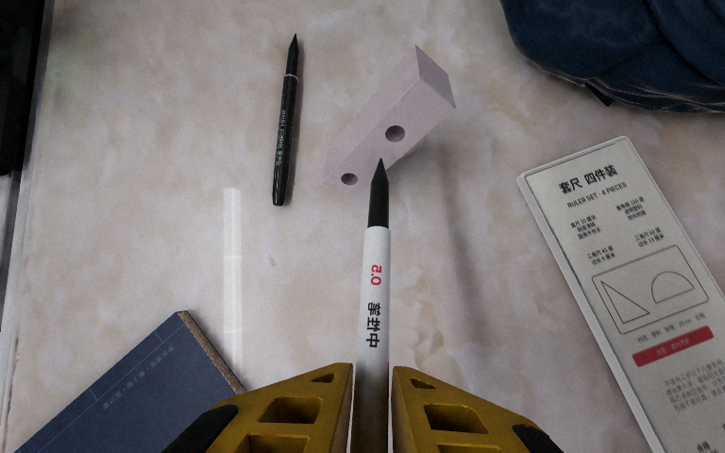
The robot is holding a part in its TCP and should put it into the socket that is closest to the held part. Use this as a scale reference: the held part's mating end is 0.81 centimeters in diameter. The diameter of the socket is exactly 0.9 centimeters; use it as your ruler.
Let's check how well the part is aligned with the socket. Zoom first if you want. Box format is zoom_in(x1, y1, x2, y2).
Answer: zoom_in(320, 100, 450, 230)
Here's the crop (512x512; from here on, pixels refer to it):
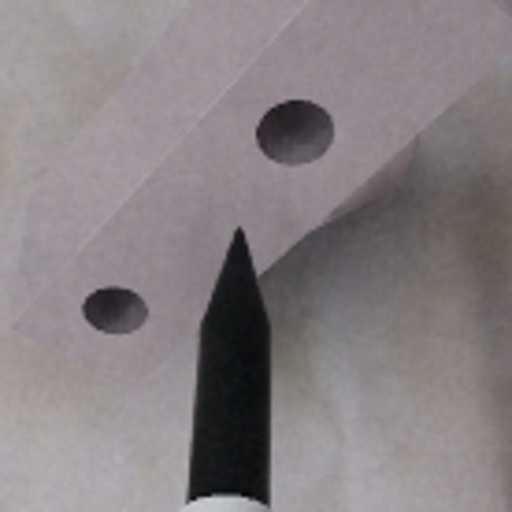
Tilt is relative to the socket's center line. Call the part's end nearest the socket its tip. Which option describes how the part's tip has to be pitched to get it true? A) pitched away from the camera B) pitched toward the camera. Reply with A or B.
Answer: A
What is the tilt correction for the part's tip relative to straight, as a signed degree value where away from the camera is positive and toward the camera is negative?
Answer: +4°
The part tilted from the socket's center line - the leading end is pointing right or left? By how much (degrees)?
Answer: 2° right
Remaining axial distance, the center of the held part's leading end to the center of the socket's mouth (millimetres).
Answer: 7.8 mm
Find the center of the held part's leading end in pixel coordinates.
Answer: (239, 227)
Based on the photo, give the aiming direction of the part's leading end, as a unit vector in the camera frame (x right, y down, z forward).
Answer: [0.06, -0.85, 0.53]
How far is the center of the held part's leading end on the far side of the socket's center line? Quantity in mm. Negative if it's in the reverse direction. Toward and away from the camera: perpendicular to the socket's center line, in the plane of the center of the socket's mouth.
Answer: 6.8
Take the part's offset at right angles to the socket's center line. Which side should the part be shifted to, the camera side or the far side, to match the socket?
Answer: The camera side, 6.8 mm.
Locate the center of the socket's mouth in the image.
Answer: (295, 133)
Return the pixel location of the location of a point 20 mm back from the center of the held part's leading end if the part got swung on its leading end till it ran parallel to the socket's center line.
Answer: (239, 353)
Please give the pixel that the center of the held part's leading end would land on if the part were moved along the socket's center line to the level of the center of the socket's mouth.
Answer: (239, 183)
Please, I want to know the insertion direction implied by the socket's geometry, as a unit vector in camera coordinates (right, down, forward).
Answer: [0.04, -0.81, 0.59]
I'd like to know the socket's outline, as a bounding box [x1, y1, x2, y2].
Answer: [255, 99, 334, 165]
